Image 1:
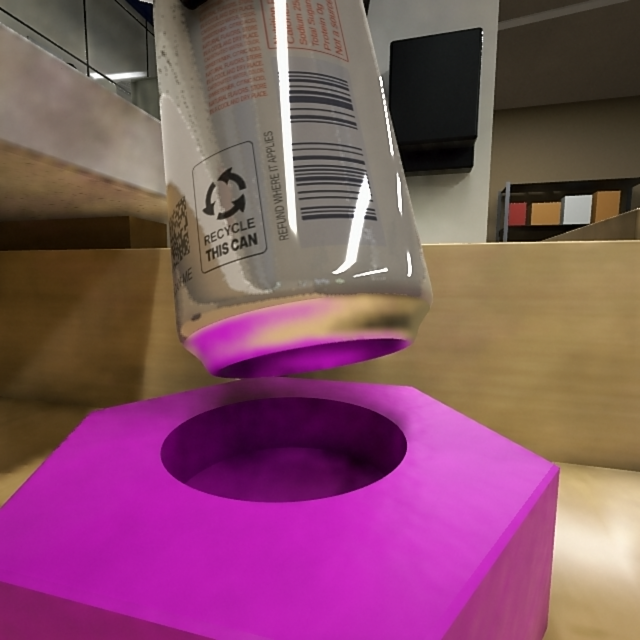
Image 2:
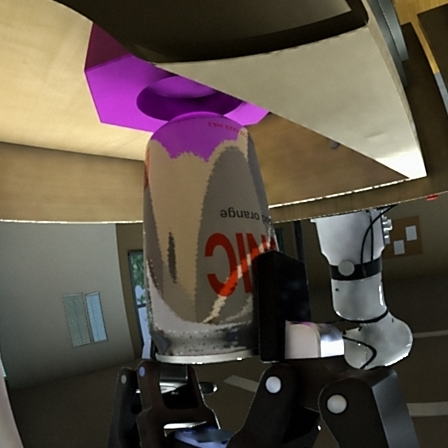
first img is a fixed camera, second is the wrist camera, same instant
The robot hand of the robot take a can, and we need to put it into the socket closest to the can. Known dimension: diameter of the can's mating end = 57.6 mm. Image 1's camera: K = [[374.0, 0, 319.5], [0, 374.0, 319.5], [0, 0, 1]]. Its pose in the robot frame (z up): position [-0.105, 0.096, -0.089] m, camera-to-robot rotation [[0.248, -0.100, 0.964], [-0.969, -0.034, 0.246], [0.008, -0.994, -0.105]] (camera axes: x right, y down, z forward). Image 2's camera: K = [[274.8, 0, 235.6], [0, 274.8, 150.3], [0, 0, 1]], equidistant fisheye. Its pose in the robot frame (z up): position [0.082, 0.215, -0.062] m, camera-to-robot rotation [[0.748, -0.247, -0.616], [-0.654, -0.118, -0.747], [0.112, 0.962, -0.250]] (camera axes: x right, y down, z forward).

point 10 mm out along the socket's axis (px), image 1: (287, 394)
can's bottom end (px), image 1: (314, 361)

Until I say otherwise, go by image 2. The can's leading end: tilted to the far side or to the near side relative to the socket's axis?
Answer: far side

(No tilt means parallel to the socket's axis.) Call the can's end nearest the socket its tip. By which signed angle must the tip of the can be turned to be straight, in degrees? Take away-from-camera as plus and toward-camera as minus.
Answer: -22°
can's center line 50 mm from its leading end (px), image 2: (207, 227)
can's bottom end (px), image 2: (198, 140)
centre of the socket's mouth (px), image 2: (190, 102)
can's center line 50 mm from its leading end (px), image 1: (283, 171)
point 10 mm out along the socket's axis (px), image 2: (191, 119)

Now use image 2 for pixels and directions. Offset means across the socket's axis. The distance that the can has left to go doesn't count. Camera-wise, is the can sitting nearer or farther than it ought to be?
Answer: farther

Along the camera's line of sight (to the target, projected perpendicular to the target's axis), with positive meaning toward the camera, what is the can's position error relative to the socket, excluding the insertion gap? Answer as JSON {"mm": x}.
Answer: {"mm": -8.2}
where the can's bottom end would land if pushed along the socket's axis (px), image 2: (196, 108)
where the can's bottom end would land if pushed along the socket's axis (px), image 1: (313, 443)
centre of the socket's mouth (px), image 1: (287, 433)
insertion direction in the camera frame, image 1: [-0.01, 0.99, 0.11]

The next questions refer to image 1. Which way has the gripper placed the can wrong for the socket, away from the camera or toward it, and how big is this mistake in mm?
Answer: Toward the camera, 6.0 mm.
